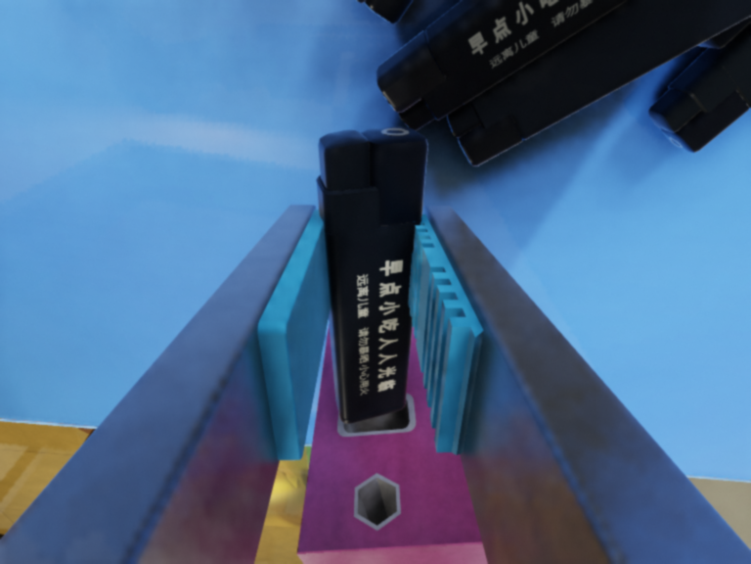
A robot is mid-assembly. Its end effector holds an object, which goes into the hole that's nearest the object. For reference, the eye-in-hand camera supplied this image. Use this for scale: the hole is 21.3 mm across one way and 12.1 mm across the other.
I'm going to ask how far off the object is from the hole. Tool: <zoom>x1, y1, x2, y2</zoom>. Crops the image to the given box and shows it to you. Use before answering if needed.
<zoom>240, 210, 580, 550</zoom>
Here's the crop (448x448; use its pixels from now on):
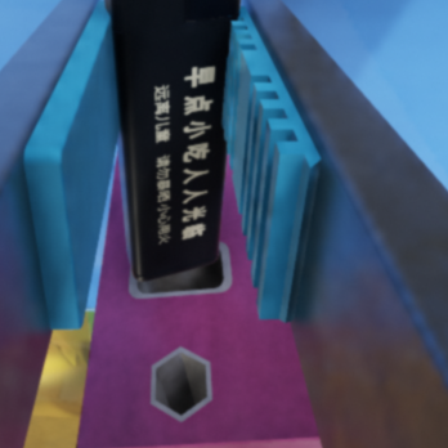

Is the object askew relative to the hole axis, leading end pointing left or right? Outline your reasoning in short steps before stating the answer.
Leading end at (172, 254)
50 mm back along its center line: (171, 74)
If it were straight, that would be at (132, 79)
The difference has a component of 40.1 px right
At about 5.85 px/mm, that's 40.1 / 5.85 = 6.9 mm
Its tail end leans asin(6.9 / 50) = 8° that way, so its leading end points left
So: left

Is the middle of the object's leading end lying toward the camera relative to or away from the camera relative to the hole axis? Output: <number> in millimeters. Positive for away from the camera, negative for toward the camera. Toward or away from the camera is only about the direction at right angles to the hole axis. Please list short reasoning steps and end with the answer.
Leading end at (172, 254), hole at (179, 268)
Gap along the axis ≈ 9.9 mm
Pushed straight in, it lands at (177, 279)
Its miss has a component of 9.4 px toward the camera
Scale that way ≈ 3.6 px/mm
Offset = 9.4 / 3.6 = 2.6 mm
So: -2.6

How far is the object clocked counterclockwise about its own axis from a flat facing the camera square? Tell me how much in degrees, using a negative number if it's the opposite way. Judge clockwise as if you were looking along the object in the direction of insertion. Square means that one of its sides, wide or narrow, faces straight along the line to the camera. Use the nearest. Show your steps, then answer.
Across its leading end, its midline runs from (129, 265) to (213, 244)
Square to the camera, that would run from (128, 255) to (215, 254)
So it's rolled about 16° counterclockwise
So: 16

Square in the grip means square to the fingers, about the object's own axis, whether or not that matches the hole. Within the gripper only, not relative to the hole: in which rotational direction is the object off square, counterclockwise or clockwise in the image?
Counterclockwise

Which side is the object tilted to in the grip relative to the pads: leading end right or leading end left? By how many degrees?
0 deg

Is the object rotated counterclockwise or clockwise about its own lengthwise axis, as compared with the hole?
counterclockwise

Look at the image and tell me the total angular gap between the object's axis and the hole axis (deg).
8 deg
